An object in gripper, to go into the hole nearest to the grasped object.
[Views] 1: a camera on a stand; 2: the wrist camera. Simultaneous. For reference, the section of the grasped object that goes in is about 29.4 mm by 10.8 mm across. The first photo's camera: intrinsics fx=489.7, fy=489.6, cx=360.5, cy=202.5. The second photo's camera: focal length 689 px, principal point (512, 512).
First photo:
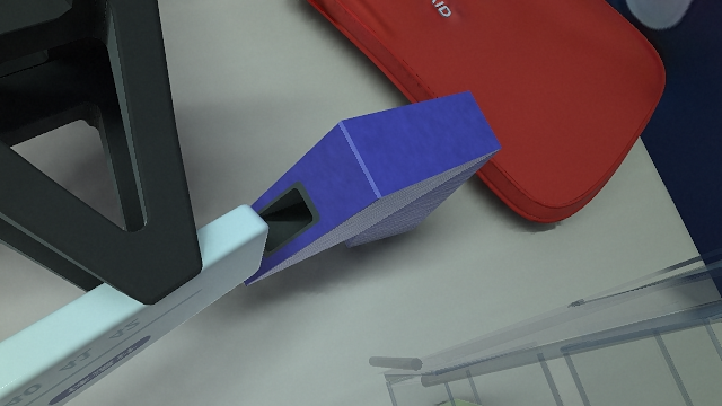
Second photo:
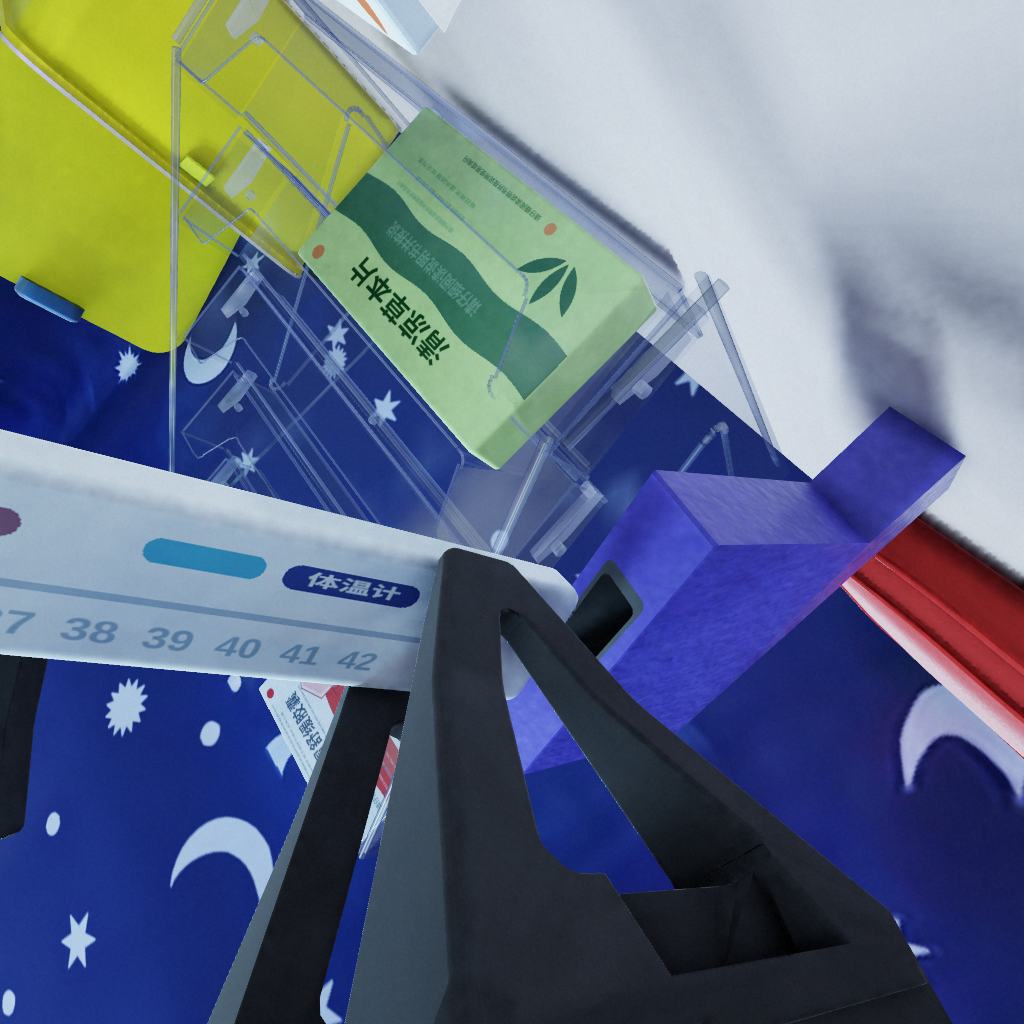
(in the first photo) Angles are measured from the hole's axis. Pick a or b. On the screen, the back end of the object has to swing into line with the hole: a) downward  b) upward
b
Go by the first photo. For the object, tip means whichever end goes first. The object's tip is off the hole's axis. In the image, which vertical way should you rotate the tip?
Down
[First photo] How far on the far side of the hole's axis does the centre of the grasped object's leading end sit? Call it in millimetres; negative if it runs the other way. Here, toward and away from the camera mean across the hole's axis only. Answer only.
-1.4
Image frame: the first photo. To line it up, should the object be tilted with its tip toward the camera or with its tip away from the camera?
Tilt it 7° with its tip away from the camera.
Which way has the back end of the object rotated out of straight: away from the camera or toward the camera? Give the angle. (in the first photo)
Away from the camera, 7°
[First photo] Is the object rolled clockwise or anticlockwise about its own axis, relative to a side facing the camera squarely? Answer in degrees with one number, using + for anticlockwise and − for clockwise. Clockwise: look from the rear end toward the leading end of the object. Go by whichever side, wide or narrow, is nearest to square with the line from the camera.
+20
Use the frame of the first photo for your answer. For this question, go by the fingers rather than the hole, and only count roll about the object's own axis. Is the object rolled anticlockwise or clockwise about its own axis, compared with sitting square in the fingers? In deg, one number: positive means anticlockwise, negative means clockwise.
+19
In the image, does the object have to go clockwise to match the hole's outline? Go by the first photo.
Yes.
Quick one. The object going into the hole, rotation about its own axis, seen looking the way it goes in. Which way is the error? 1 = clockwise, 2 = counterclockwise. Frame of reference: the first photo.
2
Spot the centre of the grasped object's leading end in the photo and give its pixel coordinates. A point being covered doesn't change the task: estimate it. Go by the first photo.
(255, 235)
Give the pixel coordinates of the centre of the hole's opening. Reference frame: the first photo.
(280, 220)
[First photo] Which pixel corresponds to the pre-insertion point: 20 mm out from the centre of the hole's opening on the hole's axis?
(220, 243)
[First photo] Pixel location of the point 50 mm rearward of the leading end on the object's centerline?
(74, 350)
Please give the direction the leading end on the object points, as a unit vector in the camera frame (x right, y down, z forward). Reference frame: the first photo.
[0.68, -0.47, 0.57]
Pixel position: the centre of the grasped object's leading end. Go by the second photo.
(542, 637)
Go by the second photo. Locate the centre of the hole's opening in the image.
(584, 635)
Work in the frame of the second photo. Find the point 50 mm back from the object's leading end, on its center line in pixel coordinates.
(319, 598)
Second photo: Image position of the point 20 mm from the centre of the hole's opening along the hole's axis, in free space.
(511, 644)
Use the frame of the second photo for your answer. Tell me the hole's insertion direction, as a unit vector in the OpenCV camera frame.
[0.80, 0.02, 0.60]
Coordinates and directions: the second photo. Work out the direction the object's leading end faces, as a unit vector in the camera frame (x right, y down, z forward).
[0.78, 0.23, 0.58]
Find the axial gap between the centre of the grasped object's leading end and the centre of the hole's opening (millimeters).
10.3 mm
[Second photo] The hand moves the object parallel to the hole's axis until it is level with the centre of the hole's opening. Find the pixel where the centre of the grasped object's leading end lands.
(578, 632)
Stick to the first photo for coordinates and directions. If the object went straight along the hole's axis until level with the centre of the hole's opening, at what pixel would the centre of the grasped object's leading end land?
(284, 224)
